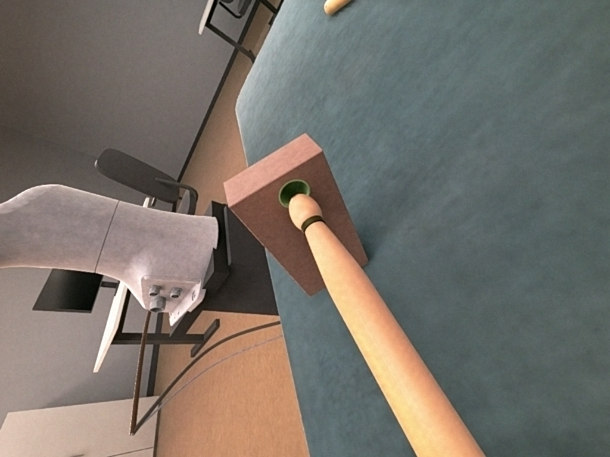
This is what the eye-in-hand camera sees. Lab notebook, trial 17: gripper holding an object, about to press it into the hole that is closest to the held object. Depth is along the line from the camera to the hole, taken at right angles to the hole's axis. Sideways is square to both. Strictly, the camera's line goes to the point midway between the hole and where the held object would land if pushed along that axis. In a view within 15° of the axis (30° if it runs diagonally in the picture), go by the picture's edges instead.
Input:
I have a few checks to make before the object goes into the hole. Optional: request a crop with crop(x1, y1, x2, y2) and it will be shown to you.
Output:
crop(250, 170, 390, 310)
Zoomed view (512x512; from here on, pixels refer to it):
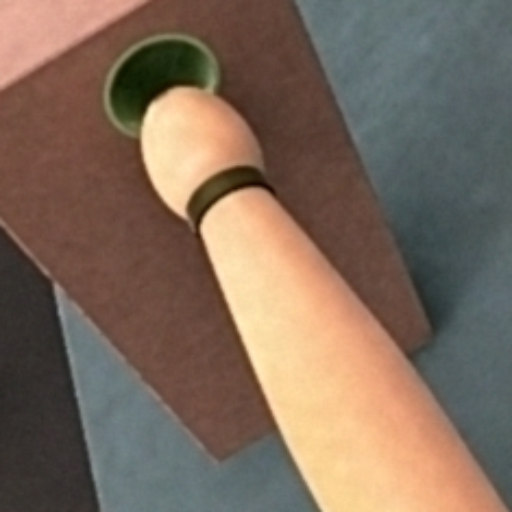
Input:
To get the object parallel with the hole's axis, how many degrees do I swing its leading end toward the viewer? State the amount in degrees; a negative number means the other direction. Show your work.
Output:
Leading end at (168, 101)
50 mm back along its center line: (359, 420)
If it were straight, that would be at (333, 376)
The difference has a component of 61.1 px away from the viewer
At about 5.57 px/mm, that's 61.1 / 5.57 = 11.0 mm
Its back end leans asin(11.0 / 50) = 13° that way, so its leading end points toward the viewer
=> -13
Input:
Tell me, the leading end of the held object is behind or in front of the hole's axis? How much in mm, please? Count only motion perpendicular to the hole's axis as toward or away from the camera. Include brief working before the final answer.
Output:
Leading end at (168, 101), hole at (162, 89)
Gap along the axis ≈ 0.6 mm
Pushed straight in, it lands at (167, 98)
Its miss has a component of 10.9 px away from the viewer
Scale that way ≈ 6.13 px/mm
Offset = 10.9 / 6.13 = 1.8 mm
=> 1.8 mm behind
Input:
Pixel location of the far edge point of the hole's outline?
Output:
(185, 126)
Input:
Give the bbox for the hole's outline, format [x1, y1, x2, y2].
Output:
[109, 39, 214, 135]
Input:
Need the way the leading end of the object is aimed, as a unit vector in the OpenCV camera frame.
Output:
[-0.41, -0.72, 0.55]
